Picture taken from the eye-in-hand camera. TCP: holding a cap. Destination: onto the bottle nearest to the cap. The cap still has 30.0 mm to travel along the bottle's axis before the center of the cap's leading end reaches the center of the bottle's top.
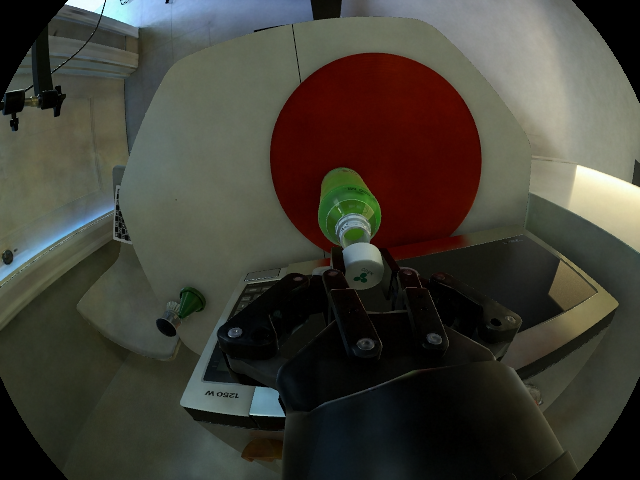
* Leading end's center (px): (359, 258)
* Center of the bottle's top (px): (355, 240)
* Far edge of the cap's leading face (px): (363, 272)
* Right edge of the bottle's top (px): (370, 236)
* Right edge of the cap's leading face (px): (380, 253)
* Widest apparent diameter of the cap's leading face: 42 px
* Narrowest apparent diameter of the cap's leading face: 31 px
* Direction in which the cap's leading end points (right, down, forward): [0.01, -0.62, 0.78]
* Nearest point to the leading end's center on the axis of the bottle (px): (359, 258)
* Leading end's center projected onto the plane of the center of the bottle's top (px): (355, 240)
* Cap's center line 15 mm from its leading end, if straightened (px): (362, 269)

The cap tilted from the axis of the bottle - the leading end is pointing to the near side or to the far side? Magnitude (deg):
Near side, 14°

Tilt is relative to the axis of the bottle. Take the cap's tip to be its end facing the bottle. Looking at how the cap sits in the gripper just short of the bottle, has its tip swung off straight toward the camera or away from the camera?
Its tip has swung 14° toward the camera.
